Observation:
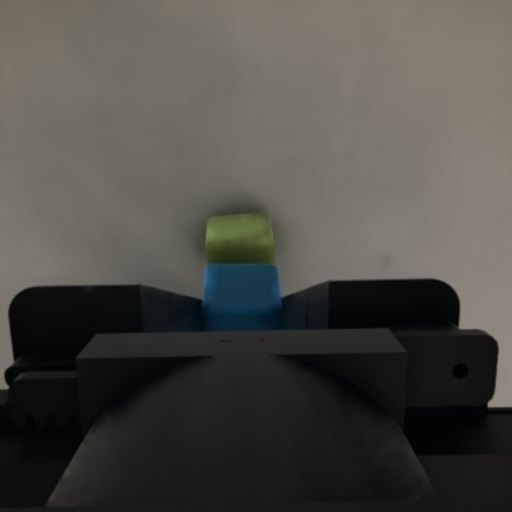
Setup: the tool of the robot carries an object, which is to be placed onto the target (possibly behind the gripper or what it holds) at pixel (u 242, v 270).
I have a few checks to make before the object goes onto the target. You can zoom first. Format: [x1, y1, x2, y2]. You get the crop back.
[170, 200, 330, 360]
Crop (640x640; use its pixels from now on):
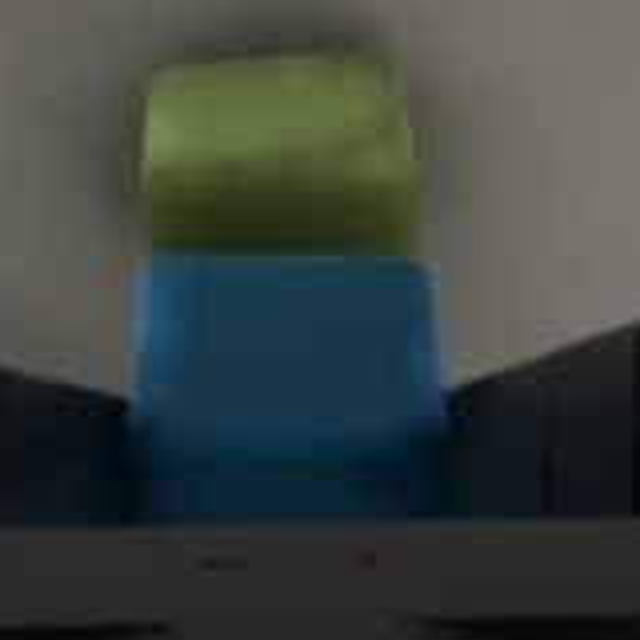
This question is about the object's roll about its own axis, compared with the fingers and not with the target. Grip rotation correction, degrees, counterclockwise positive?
+2°
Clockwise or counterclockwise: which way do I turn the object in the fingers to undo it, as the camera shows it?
counterclockwise
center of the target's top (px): (288,281)
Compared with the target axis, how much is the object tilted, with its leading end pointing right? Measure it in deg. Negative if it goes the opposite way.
+1
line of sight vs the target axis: 31°
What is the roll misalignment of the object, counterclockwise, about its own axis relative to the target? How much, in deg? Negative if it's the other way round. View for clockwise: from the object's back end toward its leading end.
-6
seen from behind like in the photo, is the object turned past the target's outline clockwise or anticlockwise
clockwise
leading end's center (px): (286,356)
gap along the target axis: 11.0 mm
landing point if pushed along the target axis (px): (283,296)
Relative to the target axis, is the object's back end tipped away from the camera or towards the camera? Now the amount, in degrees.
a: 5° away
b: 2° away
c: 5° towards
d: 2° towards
a
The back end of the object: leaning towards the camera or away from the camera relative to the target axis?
away
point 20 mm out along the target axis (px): (293,394)
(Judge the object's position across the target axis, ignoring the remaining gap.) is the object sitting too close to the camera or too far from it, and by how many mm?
too far from the camera, 1.7 mm
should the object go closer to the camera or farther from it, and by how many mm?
closer to the camera, 1.7 mm
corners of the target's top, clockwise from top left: (144,181), (409,157), (423,374), (174,396)
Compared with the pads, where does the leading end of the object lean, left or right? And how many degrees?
1° left
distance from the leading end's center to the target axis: 1.8 mm
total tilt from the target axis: 5°
